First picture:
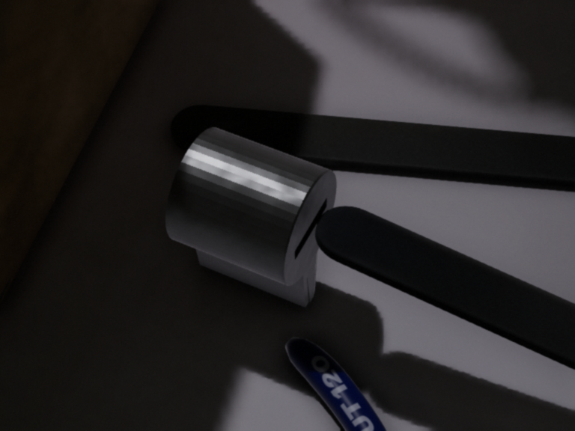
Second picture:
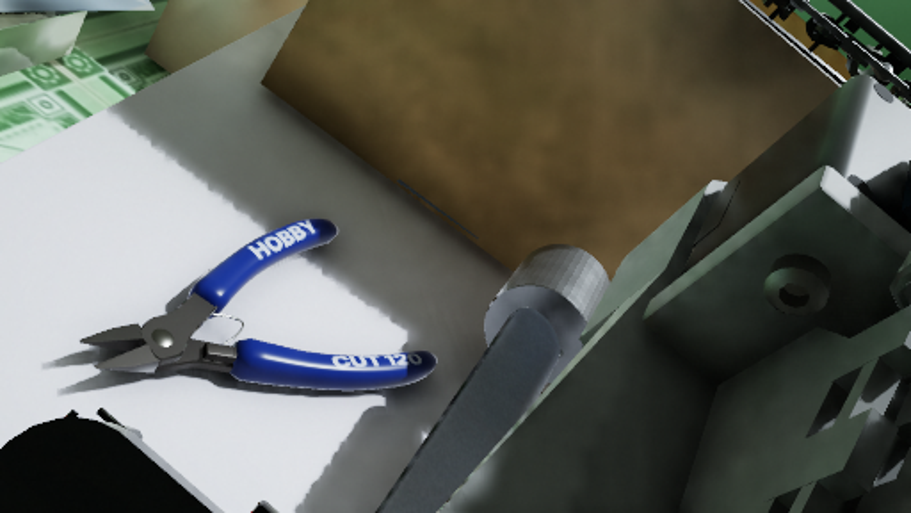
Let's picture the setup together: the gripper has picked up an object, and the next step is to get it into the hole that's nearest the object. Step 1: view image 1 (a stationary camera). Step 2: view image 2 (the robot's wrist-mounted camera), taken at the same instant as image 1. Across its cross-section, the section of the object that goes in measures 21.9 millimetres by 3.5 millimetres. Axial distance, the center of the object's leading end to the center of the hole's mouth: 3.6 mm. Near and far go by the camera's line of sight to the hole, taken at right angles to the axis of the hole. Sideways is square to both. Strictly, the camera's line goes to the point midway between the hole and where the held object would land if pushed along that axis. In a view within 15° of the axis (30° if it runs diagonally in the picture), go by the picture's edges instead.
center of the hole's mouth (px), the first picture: (311, 228)
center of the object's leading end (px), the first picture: (318, 220)
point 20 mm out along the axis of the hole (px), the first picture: (369, 251)
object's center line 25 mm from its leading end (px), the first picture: (393, 254)
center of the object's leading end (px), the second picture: (544, 321)
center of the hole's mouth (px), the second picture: (535, 335)
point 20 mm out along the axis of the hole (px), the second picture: (520, 362)
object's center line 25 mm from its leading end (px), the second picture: (519, 361)
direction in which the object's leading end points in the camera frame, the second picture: [0.40, -0.45, 0.80]
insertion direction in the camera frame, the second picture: [0.35, -0.35, 0.87]
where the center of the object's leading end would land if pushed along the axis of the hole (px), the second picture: (546, 317)
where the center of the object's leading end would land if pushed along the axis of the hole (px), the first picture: (308, 216)

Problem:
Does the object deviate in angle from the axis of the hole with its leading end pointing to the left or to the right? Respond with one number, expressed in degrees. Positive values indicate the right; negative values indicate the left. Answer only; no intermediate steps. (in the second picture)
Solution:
1

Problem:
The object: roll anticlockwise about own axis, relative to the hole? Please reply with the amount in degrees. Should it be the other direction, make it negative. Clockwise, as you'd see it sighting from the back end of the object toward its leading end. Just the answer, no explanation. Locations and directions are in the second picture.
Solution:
-10

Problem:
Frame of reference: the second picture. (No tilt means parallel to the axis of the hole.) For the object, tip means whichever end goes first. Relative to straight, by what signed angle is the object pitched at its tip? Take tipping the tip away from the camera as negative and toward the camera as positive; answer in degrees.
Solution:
+7°

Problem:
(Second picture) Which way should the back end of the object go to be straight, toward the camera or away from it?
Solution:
Toward the camera, by 7°.

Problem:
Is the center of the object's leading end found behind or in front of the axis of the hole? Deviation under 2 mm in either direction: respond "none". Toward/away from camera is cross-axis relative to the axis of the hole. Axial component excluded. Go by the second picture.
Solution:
in front
